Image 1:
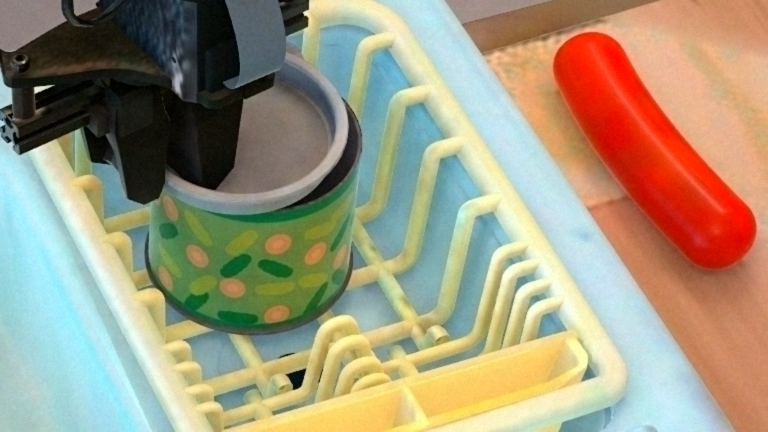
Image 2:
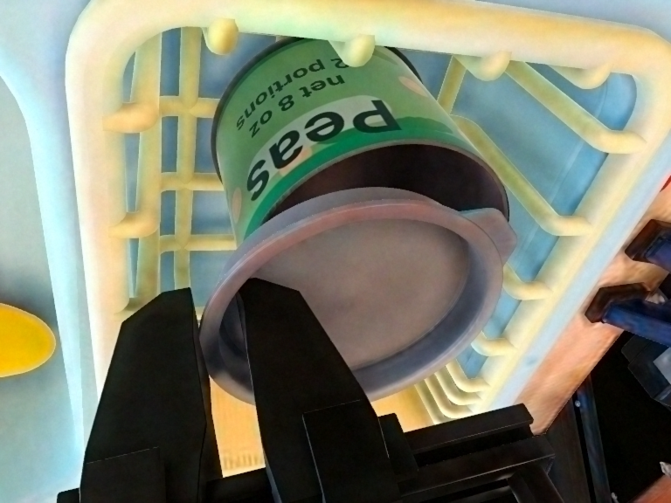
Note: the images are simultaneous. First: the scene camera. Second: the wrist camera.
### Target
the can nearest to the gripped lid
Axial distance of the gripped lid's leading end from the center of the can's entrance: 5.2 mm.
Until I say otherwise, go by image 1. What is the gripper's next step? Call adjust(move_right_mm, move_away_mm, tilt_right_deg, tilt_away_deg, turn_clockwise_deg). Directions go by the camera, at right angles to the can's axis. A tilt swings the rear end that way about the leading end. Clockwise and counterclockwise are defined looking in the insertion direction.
adjust(6.3, 8.4, 0, 1, 0)
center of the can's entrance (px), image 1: (258, 136)
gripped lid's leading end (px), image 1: (236, 142)
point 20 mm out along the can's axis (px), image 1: (261, 90)
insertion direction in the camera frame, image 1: [-0.09, 0.68, 0.73]
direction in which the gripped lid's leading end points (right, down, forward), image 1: [-0.09, 0.66, 0.74]
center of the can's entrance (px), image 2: (381, 259)
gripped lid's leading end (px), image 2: (345, 291)
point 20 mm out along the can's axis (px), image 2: (412, 324)
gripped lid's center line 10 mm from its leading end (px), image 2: (357, 325)
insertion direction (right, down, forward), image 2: [-0.27, -0.66, 0.71]
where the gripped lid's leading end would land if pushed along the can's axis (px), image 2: (339, 275)
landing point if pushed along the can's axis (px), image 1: (236, 154)
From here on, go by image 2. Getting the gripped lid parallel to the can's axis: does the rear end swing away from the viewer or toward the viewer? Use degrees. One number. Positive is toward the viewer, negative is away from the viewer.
+0.8
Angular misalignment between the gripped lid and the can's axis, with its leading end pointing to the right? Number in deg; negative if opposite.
+1.2
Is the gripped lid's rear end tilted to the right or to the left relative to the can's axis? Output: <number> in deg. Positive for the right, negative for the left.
-1.2
